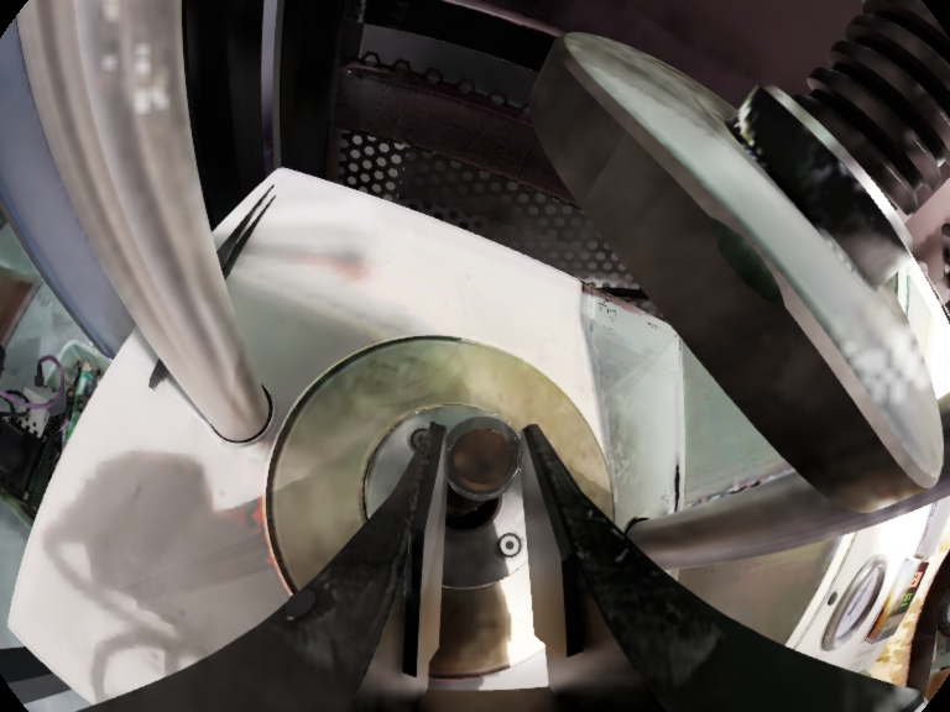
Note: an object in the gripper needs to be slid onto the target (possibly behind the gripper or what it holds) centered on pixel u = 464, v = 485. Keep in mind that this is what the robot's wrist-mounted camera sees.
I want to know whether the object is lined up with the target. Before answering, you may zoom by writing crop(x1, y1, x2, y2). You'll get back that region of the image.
crop(400, 400, 550, 550)
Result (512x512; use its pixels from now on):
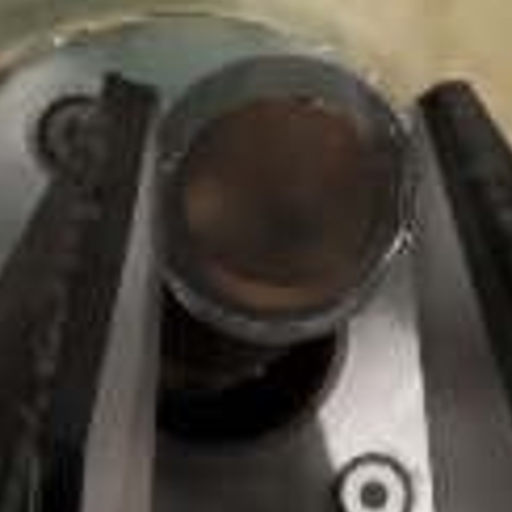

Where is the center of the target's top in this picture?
[218, 291]

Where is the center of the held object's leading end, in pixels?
[276, 220]

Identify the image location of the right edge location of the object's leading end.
[400, 222]

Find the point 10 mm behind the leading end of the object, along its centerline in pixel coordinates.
[279, 200]

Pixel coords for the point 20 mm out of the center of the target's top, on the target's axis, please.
[280, 246]

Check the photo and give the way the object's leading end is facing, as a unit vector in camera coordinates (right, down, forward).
[-0.01, 0.45, 0.89]

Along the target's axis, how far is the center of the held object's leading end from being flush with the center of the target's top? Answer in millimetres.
5.4 mm

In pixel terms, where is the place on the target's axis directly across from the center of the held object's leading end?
[233, 280]

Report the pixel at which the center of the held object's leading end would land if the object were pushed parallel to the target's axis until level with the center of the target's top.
[260, 233]

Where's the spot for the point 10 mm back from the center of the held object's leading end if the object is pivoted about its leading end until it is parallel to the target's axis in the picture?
[309, 194]

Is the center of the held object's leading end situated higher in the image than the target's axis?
yes

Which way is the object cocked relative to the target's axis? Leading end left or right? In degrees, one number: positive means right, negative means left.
16

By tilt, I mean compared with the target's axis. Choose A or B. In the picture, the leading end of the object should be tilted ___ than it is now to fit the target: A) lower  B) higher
A
